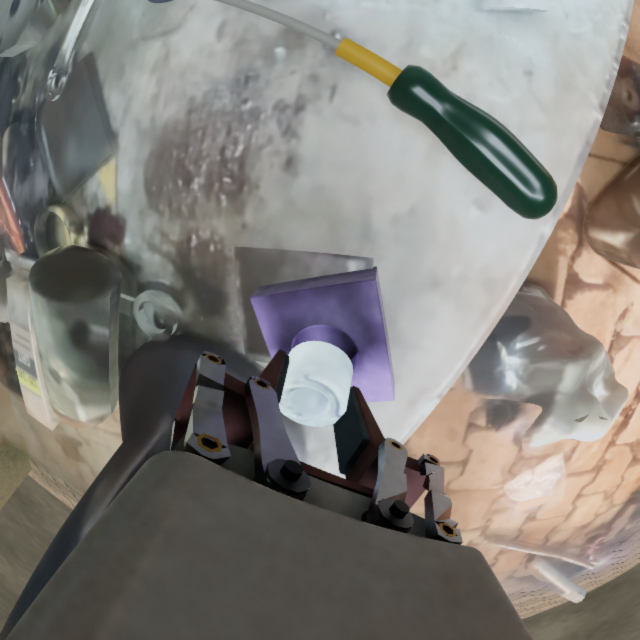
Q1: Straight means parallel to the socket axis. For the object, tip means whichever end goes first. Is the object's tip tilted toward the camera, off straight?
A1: Yes.
